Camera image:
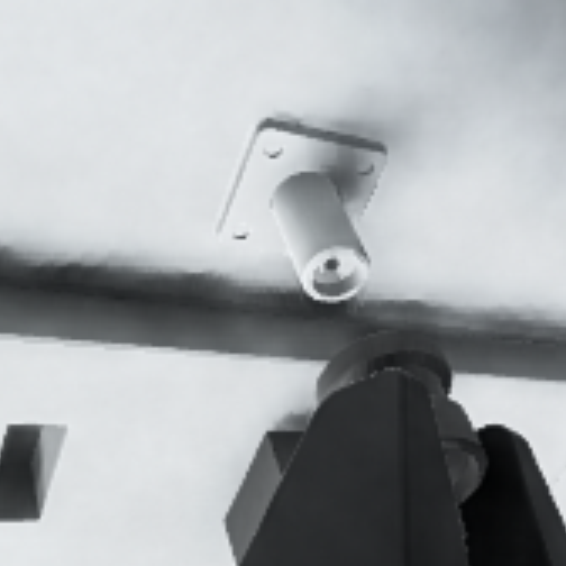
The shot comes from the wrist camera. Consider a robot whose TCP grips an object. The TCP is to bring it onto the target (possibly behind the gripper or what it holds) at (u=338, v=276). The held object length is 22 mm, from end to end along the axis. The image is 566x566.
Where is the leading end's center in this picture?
[379, 376]
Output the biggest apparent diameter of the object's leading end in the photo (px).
136
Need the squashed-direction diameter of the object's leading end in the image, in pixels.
86
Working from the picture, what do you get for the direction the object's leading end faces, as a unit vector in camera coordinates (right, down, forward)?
[-0.33, -0.72, 0.61]
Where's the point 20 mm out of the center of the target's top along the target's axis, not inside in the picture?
[393, 399]
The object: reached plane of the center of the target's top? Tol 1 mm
No
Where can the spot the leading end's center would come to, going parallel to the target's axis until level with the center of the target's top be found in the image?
[339, 286]
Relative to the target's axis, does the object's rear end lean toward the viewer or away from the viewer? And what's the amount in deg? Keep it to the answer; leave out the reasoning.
0.4° away
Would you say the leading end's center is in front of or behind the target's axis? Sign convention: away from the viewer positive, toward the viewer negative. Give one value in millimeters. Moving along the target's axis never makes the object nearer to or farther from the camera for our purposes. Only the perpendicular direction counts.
2
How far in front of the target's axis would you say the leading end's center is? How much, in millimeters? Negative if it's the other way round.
-2
